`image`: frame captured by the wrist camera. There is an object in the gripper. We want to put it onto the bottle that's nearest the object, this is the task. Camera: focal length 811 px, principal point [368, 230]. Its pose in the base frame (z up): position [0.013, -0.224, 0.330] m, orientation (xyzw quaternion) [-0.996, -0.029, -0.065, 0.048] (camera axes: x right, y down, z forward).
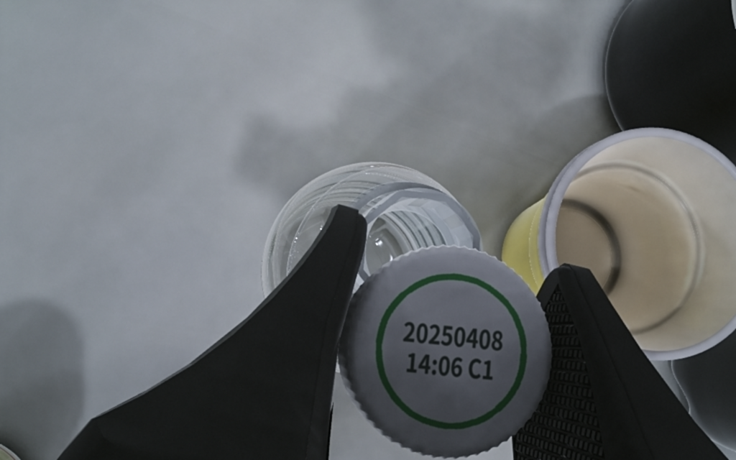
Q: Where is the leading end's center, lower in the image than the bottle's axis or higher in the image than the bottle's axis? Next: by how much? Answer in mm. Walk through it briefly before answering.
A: Leading end at [433, 348], bottle at [420, 252]
Gap along the axis ≈ 24.7 mm
Pushed straight on, it lands at [406, 341]
Its miss has a component of 89.1 px down in the image
Scale that way ≈ 5.22 px/mm
Offset = 89.1 / 5.22 = 17.1 mm
Final answer: 17.1 mm lower

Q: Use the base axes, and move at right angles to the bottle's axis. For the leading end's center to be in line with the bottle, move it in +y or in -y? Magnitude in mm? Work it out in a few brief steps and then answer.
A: Move right ≈ 2.8 mm, along [1.00, 0.05, 0.00]
Move down in the image ≈ -17.1 mm, along [0.05, -1.00, 0.00]
y: 2.8 × 0.05 + -17.1 × -1.0 = 17.2 mm
Final answer: 17.2 mm +y

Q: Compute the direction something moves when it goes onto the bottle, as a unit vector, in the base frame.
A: [0.00, 0.00, -1.00]

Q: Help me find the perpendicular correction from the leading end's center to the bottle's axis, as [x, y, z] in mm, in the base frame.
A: [1.9, 17.2, 0.0]

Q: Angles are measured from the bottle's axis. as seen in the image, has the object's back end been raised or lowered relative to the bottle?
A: it's been raised.

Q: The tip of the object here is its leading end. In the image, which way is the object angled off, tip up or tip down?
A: Tip down

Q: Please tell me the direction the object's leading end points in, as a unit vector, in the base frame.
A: [0.03, -0.03, -1.00]

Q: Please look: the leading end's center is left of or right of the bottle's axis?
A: left

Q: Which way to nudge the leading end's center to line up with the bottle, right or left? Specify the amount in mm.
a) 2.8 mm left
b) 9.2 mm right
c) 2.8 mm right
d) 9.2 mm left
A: c

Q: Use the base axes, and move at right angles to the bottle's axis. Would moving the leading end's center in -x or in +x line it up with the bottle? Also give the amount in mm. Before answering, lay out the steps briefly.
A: Move right ≈ 2.8 mm, along [1.00, 0.05, 0.00]
Move down in the image ≈ -17.1 mm, along [0.05, -1.00, 0.00]
x: 2.8 × 1.0 + -17.1 × 0.05 = 1.9 mm
Final answer: 1.9 mm +x
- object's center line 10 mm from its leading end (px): [446, 349]
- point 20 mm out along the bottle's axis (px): [443, 244]
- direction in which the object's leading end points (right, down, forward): [-0.11, 0.12, 0.99]
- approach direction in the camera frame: [-0.13, 0.09, 0.99]
